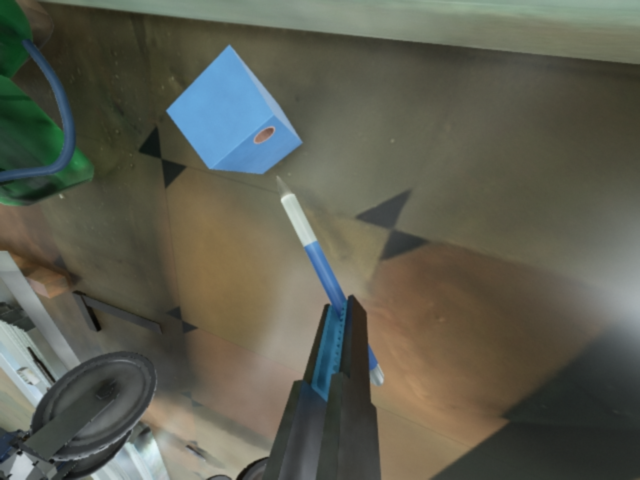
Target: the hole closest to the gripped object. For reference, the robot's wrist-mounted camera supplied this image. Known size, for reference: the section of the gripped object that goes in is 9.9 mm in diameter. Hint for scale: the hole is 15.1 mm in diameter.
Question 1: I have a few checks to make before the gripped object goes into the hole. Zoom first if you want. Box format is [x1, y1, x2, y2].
[190, 100, 330, 240]
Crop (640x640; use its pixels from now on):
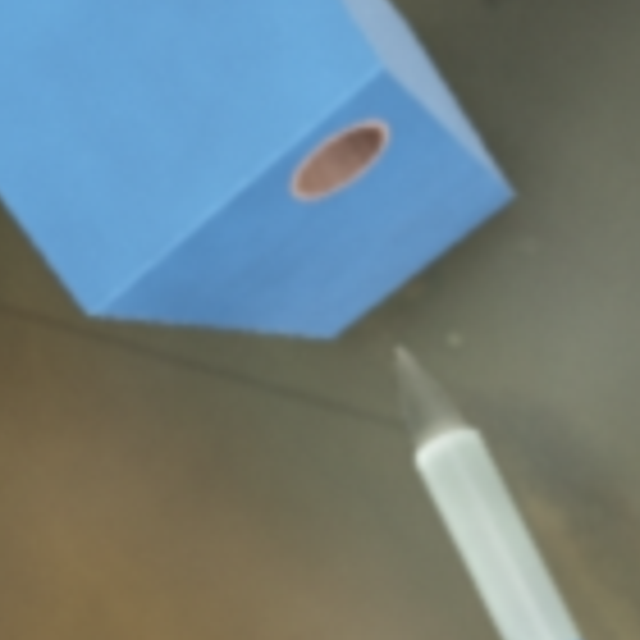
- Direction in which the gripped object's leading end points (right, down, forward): [-0.45, -0.89, 0.08]
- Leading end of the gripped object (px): (397, 348)

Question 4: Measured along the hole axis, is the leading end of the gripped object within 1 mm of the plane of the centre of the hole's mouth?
No
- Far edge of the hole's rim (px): (350, 179)
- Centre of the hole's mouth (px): (340, 161)
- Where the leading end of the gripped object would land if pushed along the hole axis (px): (286, 184)

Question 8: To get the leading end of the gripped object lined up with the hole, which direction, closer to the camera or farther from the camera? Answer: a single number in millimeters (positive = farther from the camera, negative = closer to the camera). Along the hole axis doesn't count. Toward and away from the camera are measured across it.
4

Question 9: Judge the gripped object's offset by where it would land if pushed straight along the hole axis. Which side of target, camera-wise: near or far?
Near.
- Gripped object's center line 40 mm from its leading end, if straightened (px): (547, 569)

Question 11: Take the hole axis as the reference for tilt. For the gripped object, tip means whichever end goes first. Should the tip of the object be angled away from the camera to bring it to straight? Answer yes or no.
no
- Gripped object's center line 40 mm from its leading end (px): (514, 584)
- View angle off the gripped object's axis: 64 degrees

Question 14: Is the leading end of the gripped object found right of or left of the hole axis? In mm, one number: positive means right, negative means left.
-8

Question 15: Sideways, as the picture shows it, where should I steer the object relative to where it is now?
Further right

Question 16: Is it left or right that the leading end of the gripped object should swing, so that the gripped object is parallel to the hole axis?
Left

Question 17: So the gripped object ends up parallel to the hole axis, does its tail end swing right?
Yes
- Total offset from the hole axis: 10 mm
